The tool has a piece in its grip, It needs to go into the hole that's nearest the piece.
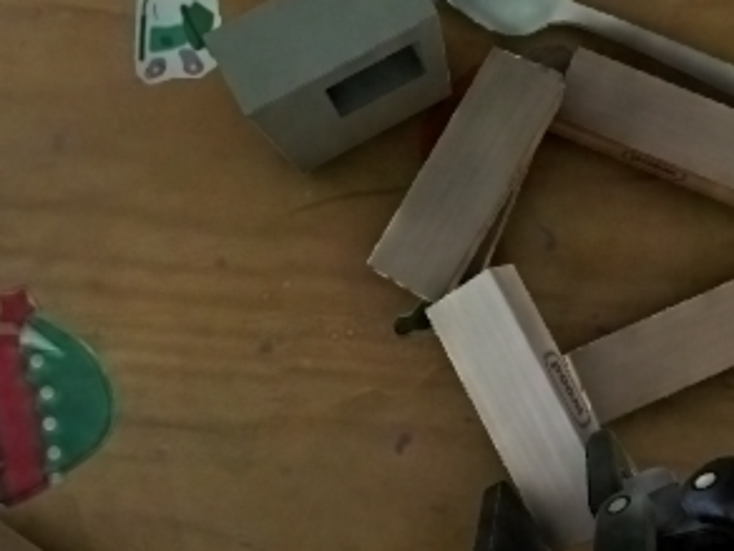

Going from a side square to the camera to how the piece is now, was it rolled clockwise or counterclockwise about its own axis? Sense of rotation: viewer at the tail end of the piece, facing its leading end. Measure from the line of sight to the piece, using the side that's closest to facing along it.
Counterclockwise
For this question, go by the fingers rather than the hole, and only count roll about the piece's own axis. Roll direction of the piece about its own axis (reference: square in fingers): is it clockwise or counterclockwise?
Counterclockwise
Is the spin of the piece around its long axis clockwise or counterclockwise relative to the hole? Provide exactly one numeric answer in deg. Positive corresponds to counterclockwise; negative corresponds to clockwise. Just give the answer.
+31
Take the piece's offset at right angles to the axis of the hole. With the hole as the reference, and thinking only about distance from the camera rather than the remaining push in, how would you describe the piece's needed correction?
Further from the camera
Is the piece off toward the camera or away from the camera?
toward the camera
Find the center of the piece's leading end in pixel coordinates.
(468, 286)
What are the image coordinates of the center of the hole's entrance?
(378, 80)
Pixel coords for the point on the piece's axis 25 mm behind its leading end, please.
(510, 365)
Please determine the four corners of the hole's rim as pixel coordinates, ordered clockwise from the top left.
(323, 90), (419, 39), (427, 72), (341, 118)
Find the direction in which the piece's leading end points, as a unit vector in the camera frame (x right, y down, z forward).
[-0.47, -0.88, 0.08]
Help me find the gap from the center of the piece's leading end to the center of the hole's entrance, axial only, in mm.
65.9
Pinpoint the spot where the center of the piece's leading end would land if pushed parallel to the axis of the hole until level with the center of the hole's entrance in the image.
(358, 85)
